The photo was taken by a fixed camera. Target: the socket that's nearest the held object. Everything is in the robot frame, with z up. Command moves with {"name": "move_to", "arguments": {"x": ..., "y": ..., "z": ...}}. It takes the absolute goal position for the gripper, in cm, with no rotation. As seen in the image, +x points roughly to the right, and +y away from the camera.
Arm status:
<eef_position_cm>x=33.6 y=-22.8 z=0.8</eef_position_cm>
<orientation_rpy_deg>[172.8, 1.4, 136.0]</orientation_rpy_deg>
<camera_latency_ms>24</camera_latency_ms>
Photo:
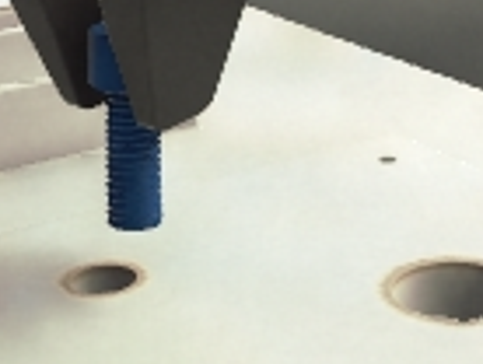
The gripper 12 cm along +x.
{"name": "move_to", "arguments": {"x": 45.6, "y": -22.8, "z": 0.8}}

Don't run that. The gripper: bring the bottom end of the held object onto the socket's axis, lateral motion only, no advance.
{"name": "move_to", "arguments": {"x": 33.1, "y": -23.0, "z": 0.8}}
